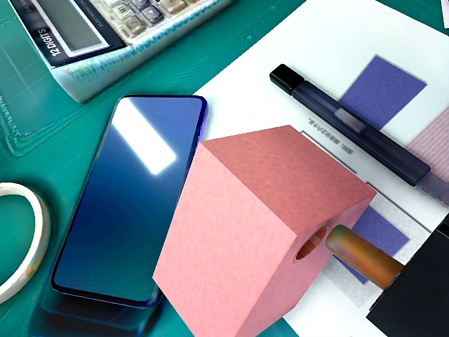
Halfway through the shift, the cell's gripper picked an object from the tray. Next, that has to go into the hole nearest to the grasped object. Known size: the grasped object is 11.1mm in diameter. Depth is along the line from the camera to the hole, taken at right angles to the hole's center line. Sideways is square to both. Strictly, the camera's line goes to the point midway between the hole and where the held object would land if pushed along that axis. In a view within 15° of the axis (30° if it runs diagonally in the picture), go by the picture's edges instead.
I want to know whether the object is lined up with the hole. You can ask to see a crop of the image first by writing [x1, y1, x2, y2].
[280, 170, 430, 320]
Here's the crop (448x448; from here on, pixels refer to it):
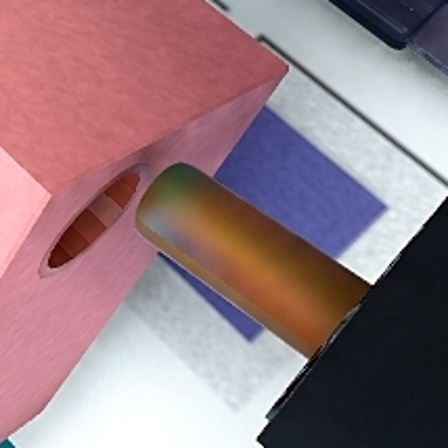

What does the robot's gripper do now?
Tilt the object's rear end 7° toward the bottom of the picture and 5° further from the camera, pivoting on its leading end. Move the object 8 mm toward the bottom of the picture. Then push it straight in.
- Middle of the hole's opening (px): (94, 221)
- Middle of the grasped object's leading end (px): (155, 193)
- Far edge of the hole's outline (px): (105, 229)
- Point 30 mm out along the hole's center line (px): (287, 404)
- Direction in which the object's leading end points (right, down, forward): [-0.67, -0.48, 0.57]
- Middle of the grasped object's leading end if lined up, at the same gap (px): (112, 238)
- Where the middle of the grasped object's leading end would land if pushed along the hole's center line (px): (137, 176)
